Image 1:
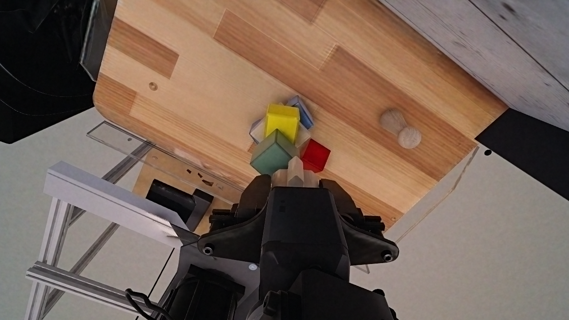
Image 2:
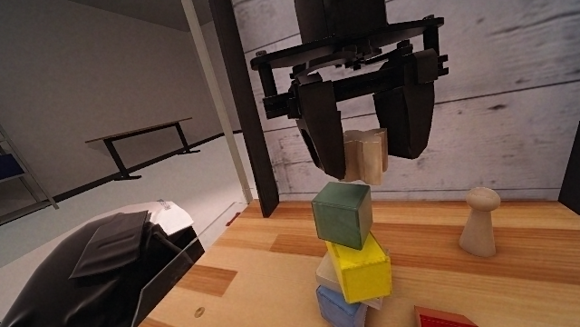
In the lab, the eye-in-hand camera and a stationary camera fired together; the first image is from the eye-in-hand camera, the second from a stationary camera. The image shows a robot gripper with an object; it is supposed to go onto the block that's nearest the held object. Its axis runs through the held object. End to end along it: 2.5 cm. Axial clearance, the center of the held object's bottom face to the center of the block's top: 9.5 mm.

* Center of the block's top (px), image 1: x=275, y=165
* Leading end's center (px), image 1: x=294, y=175
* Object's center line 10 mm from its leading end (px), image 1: x=294, y=182
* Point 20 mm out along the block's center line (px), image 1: x=273, y=179
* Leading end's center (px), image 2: x=363, y=173
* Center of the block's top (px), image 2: x=340, y=192
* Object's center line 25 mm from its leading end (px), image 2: x=359, y=135
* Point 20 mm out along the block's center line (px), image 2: x=336, y=163
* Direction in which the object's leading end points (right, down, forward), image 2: [0.22, 0.91, 0.36]
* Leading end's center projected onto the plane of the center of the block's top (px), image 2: x=364, y=187
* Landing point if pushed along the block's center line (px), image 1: x=294, y=168
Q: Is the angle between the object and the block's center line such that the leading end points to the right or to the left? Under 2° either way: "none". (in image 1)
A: none
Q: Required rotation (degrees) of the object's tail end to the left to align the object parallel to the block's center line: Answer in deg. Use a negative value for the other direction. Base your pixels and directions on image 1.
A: -1
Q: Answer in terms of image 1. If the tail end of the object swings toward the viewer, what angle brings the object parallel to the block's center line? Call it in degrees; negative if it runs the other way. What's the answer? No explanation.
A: +2
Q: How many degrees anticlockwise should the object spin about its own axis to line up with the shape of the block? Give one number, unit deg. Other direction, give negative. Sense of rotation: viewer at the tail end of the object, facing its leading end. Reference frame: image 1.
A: 0
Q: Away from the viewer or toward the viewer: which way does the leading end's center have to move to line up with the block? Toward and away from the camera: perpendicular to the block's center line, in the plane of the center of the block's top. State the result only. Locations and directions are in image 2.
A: Toward
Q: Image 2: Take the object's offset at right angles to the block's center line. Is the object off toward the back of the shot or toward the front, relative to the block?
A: Toward the back
